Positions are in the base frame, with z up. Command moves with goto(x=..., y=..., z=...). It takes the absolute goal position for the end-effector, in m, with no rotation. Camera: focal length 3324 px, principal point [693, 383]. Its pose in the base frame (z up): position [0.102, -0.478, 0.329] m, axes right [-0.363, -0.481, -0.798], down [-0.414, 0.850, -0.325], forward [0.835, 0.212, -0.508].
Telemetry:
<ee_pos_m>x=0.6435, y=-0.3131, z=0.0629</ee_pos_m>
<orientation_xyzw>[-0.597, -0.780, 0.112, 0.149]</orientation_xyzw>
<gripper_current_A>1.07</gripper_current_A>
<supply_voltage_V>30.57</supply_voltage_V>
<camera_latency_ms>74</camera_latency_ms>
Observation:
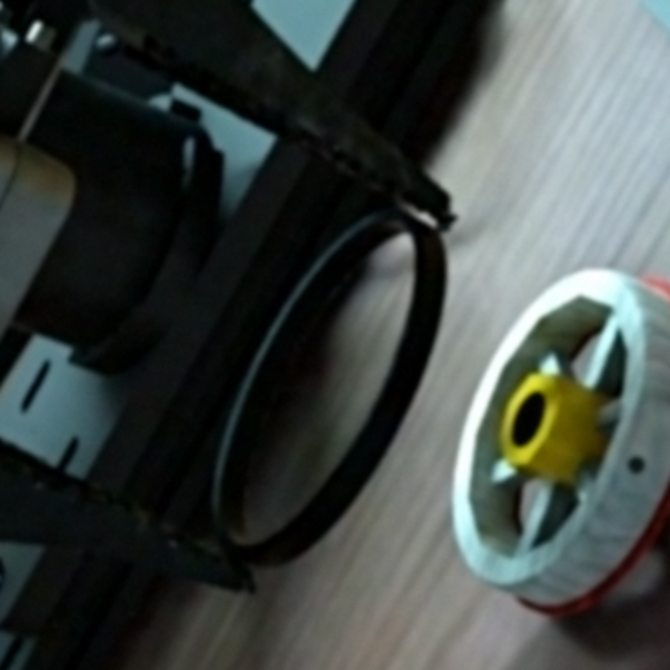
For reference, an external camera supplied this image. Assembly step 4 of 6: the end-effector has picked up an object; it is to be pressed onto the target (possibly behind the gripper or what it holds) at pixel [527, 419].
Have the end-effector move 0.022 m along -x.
goto(x=0.6215, y=-0.3131, z=0.0629)
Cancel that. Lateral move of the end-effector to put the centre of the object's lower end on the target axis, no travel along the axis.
goto(x=0.6474, y=-0.3205, z=0.0629)
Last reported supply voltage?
30.57 V
